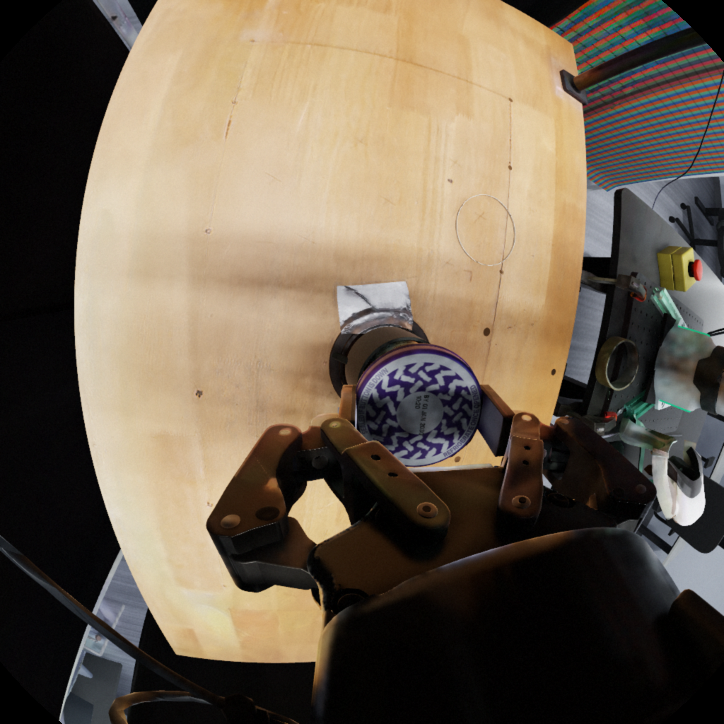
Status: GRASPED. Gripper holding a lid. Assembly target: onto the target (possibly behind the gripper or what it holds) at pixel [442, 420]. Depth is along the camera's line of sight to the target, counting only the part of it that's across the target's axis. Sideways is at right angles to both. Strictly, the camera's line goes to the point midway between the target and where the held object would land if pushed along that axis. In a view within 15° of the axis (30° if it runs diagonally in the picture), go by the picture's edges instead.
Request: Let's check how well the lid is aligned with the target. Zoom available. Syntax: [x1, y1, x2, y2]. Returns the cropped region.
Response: [240, 260, 530, 550]
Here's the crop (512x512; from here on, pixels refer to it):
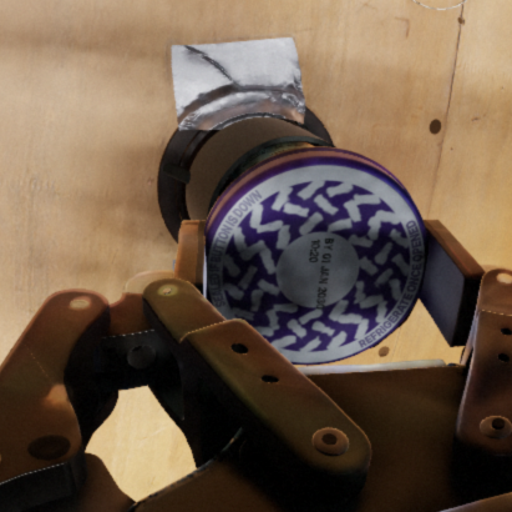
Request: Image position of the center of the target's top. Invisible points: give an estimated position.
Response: [356, 283]
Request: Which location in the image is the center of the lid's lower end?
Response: [313, 257]
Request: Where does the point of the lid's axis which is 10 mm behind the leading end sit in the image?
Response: [318, 272]
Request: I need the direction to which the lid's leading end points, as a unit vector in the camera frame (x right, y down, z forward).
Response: [0.01, -0.31, 0.95]
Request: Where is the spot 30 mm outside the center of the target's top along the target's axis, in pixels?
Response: [398, 321]
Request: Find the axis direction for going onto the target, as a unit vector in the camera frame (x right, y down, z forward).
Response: [-0.22, -0.25, 0.94]
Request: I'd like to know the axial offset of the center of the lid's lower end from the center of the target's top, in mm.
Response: 20.5 mm
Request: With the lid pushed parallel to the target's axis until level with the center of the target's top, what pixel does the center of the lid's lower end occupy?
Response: [289, 234]
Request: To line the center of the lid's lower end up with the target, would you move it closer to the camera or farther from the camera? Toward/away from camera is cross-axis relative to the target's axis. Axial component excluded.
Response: Farther
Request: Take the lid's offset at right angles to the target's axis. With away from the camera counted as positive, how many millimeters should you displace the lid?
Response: 33.5 mm
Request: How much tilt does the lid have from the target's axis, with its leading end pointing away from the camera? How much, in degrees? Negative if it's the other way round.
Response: 7
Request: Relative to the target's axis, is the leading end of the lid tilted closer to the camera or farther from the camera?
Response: Farther
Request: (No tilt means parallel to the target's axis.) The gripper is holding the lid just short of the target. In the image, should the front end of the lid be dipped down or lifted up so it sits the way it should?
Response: down
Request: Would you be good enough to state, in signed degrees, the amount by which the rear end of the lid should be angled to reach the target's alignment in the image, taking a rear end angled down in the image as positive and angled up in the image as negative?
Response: -12°
